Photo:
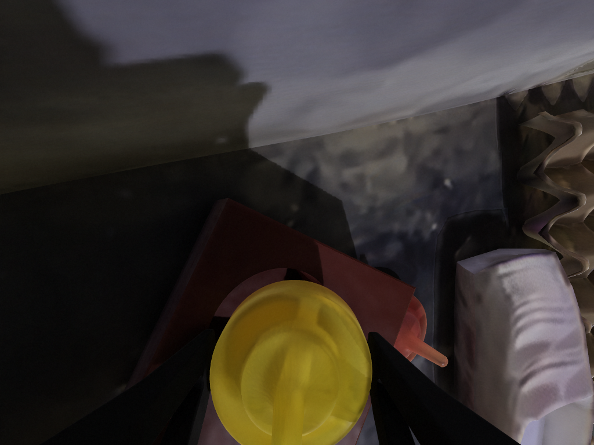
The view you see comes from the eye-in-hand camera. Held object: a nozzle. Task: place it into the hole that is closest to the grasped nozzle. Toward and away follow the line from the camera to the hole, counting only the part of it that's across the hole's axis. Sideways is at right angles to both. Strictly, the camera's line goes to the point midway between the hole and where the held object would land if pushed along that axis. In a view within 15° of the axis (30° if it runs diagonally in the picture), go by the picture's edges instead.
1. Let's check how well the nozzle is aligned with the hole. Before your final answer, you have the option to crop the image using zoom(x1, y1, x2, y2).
zoom(80, 105, 420, 445)
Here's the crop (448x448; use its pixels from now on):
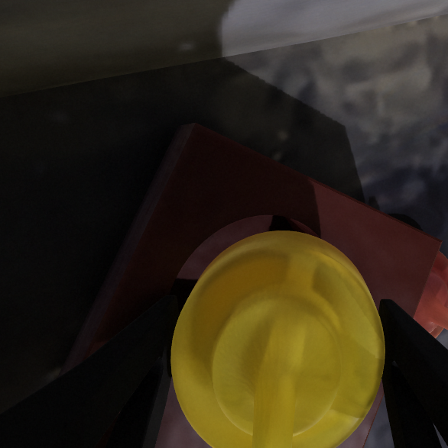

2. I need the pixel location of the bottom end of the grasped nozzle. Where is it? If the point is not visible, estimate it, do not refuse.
(279, 327)

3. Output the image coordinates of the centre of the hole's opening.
(258, 308)

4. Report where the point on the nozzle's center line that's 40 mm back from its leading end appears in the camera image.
(273, 436)

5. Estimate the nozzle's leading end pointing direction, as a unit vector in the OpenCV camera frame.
[0.01, -0.02, 1.00]

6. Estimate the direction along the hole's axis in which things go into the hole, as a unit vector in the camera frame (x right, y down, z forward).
[-0.37, -0.05, 0.93]

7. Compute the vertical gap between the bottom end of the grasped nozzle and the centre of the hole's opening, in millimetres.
12.0 mm

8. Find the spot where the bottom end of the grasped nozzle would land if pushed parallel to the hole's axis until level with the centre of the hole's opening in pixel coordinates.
(265, 308)

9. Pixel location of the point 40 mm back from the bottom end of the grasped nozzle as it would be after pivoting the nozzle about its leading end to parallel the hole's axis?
(355, 431)

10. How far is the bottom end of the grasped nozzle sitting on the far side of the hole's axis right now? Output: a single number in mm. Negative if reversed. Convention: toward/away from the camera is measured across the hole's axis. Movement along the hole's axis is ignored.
1.8

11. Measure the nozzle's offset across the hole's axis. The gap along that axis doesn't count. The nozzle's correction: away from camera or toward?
Toward the camera.

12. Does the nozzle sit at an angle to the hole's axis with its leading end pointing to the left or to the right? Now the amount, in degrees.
right, 17°

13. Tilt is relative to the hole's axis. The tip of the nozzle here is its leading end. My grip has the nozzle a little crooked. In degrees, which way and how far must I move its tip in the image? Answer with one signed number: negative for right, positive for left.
17°

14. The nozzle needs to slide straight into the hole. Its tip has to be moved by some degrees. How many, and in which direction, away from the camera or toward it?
14 degrees, toward the camera.

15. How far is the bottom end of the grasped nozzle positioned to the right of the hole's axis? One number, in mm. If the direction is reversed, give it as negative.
1.6
